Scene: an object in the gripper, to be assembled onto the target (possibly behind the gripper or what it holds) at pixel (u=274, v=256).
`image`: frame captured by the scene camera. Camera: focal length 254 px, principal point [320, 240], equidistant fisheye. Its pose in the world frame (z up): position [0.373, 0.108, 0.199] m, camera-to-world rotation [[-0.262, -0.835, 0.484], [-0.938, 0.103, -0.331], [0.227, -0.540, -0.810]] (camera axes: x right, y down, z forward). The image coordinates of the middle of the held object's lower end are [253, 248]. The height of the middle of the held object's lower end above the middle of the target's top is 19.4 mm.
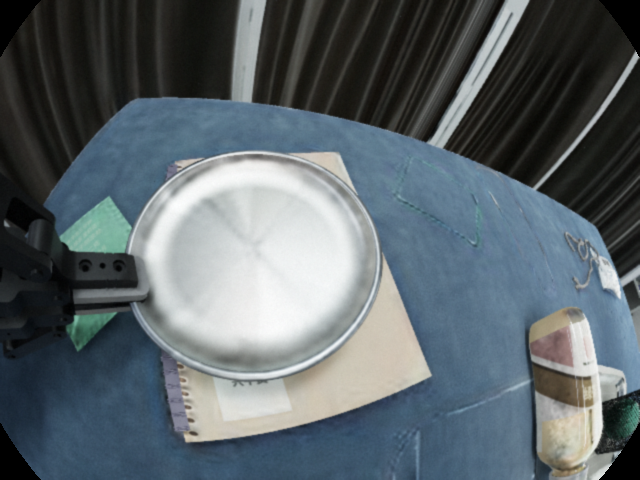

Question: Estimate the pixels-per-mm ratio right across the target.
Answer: 1.6

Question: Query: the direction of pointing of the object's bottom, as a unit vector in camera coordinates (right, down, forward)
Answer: [-0.17, 0.55, 0.82]

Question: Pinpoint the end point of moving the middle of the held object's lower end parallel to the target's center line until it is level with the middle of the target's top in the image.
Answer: [253, 264]

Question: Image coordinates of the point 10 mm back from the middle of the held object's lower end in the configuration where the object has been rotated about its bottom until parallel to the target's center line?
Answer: [253, 238]

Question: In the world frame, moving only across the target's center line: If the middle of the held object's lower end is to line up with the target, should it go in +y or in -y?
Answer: -y

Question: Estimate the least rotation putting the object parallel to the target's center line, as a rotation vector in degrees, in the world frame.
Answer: [3, -1, 0]

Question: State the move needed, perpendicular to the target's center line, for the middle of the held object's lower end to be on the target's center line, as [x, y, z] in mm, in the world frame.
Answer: [4.2, -13.9, 0.0]

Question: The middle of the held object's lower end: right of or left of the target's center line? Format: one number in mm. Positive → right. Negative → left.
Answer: -12.5

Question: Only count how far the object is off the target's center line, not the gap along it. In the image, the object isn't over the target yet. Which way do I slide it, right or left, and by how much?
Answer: Right, 12.5 mm

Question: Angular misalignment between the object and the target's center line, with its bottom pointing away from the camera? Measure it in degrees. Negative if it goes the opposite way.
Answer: -1

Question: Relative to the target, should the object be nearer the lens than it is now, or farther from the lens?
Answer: Farther

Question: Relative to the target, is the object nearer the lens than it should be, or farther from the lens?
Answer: Nearer

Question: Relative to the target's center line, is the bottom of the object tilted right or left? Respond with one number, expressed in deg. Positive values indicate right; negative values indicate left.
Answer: 3
